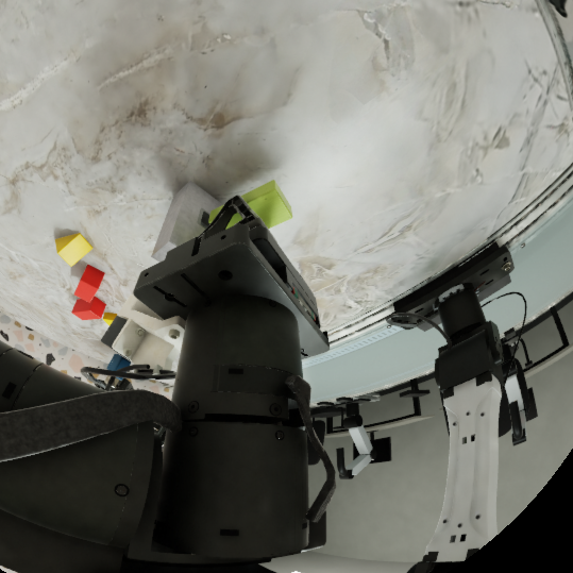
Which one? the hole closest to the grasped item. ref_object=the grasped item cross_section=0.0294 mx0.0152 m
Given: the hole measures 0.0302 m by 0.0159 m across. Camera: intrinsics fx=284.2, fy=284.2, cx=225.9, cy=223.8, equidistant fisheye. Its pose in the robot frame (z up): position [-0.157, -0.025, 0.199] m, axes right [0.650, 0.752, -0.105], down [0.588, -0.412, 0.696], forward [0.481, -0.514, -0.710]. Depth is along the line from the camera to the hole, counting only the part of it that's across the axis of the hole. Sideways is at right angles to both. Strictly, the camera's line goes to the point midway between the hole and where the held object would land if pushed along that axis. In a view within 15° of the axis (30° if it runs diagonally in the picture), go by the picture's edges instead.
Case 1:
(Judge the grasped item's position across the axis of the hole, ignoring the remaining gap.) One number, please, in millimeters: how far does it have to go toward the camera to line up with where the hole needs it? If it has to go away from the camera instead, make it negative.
-4 mm
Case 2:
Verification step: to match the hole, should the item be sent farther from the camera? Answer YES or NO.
YES
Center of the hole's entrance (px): (216, 226)
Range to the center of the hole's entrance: 23.6 cm
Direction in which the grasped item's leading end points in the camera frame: [-0.83, 0.39, 0.40]
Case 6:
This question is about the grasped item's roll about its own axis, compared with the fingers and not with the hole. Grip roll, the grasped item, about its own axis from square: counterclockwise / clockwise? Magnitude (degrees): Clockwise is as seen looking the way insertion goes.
0°
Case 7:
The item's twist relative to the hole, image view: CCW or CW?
CW
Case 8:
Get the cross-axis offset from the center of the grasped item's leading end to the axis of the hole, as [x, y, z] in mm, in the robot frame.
[-0.5, -0.1, -5.3]
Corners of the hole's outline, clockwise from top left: (203, 210), (230, 229), (228, 243), (200, 223)
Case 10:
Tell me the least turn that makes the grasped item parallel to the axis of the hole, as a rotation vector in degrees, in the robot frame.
[4, 1, 14]
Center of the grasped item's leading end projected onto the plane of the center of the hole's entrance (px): (215, 231)
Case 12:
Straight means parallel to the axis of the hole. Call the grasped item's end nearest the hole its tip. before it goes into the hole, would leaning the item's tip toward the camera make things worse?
yes
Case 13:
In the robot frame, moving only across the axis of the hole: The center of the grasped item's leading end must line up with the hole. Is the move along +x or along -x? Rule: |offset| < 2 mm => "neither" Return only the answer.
neither
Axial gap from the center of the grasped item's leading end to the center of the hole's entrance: 5 mm
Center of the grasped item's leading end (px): (219, 228)
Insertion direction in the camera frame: [-0.66, 0.48, 0.57]
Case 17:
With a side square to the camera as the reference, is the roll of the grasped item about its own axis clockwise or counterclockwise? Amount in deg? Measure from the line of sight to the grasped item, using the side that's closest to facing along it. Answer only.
Counterclockwise, 31°
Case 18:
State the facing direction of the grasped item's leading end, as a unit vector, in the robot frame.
[-0.12, -0.99, 0.07]
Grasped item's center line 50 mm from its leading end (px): (274, 203)
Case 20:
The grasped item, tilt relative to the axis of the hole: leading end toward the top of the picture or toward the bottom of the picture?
Up
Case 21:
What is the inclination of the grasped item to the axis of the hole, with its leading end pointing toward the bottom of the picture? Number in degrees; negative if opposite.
-10
